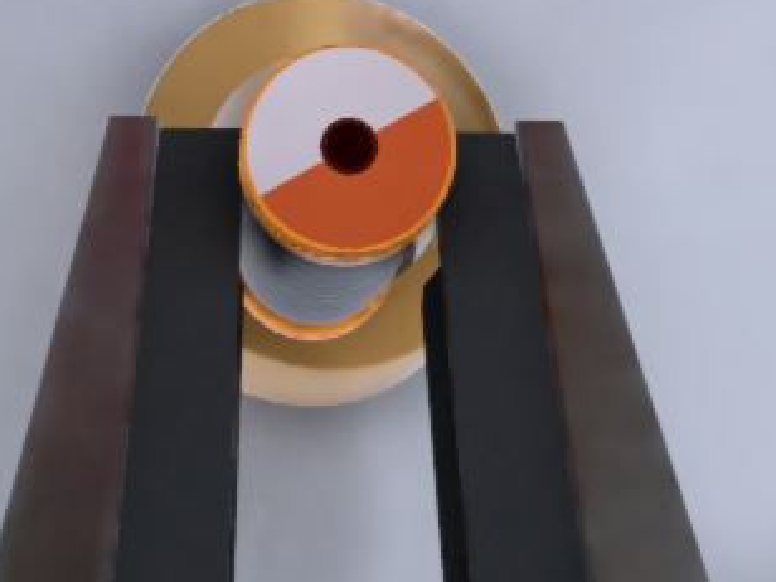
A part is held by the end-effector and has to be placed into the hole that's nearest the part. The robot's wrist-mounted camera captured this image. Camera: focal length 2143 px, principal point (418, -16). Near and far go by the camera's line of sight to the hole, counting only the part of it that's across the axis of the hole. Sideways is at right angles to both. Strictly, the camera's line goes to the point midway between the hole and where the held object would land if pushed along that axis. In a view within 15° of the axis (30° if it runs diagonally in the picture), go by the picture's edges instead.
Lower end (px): (312, 257)
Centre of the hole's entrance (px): (324, 174)
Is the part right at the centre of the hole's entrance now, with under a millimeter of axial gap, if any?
No
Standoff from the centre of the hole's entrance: 10.2 mm
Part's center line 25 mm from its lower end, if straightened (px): (340, 192)
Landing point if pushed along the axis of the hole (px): (302, 280)
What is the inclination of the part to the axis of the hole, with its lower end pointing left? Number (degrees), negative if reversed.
-1.0
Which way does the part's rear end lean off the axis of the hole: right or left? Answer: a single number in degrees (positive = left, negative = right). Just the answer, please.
1.0
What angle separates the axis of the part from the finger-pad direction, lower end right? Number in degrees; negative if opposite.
-1.9
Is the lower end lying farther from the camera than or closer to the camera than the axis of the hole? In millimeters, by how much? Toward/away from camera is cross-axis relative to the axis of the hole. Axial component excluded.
12.4 mm closer
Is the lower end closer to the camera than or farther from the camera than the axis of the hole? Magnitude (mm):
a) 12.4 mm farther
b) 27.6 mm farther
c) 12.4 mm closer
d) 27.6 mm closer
c
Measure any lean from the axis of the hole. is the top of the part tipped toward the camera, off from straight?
yes
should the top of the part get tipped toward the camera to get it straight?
no
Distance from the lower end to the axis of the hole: 12.6 mm
